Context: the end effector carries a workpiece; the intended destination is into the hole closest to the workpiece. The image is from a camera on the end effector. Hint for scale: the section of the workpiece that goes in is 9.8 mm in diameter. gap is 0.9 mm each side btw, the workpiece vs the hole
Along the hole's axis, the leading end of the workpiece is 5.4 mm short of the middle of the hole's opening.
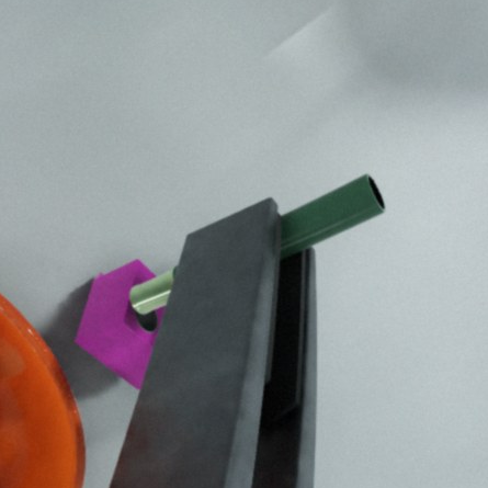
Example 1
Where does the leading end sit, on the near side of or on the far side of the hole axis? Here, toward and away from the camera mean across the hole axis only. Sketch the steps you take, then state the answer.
Leading end at (138, 300), hole at (146, 315)
Gap along the axis ≈ 5.4 mm
Pushed straight in, it lands at (126, 305)
Its miss has a component of 14.4 px to the near side
Scale that way ≈ 1.71 px/mm
Offset = 14.4 / 1.71 = 8.4 mm
Final answer: near side
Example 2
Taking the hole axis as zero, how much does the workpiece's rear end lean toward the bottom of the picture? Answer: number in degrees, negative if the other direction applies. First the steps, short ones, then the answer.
Leading end at (138, 300)
50 mm back along its center line: (268, 243)
If it were straight, that would be at (270, 241)
The difference has a component of 1.7 px toward the bottom of the picture
At about 3.52 px/mm, that's 1.7 / 3.52 = 0.5 mm
Its rear end leans asin(0.5 / 50) = 1° that way, so its leading end points toward the top of the picture
Final answer: 1
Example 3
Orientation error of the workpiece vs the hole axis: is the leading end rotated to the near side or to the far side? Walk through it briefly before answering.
If it were straight, the workpiece would be seen about 55° from end-on
It's seen about 52° from end-on
Its rear end leans 55 - 52 = 3° to the near side, so its leading end points to the far side
Final answer: far side
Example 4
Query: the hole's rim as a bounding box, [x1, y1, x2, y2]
[135, 299, 157, 331]
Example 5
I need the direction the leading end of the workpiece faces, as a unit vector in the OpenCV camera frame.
[-0.75, 0.42, 0.51]
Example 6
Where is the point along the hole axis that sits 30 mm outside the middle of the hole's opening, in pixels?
(217, 285)
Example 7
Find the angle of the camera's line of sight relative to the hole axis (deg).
55°
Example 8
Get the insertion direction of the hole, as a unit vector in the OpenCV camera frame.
[-0.77, 0.43, 0.47]
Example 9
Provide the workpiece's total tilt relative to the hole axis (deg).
3°
